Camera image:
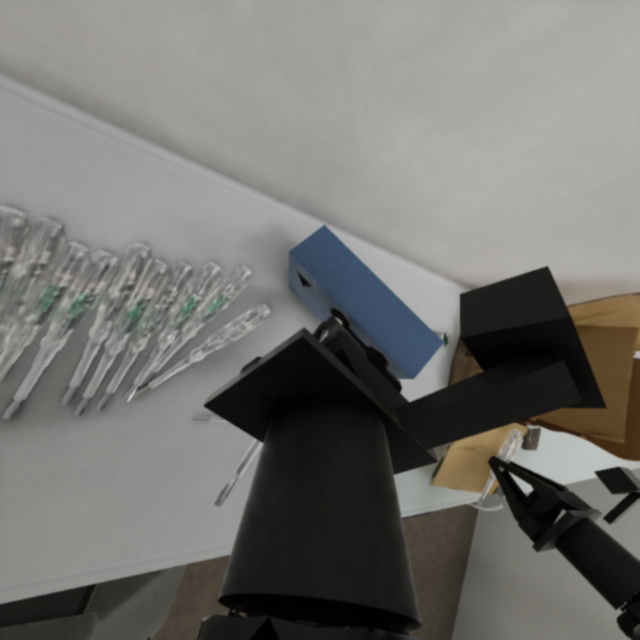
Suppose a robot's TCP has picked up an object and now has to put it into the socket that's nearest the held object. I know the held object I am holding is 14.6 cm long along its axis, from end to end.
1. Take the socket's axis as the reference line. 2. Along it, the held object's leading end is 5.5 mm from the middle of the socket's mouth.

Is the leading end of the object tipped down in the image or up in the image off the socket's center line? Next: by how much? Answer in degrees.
11.9° up
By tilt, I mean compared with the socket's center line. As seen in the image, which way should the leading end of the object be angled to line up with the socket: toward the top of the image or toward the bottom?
bottom
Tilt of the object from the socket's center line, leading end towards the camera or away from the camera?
Away
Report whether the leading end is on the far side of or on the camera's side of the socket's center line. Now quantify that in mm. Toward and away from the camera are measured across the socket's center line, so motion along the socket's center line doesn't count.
Unclear from this view: probably between 6.0 mm to the camera's side and 6.0 mm to the far side. I'd look again from closer, or from another side.
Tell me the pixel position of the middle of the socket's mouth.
(340, 318)
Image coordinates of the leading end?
(336, 321)
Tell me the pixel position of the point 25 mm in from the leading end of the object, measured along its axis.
(321, 343)
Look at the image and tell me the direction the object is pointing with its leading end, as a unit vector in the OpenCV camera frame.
[0.51, -0.74, 0.44]
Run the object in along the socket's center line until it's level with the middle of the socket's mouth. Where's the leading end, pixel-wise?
(340, 317)
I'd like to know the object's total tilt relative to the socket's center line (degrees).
15.6
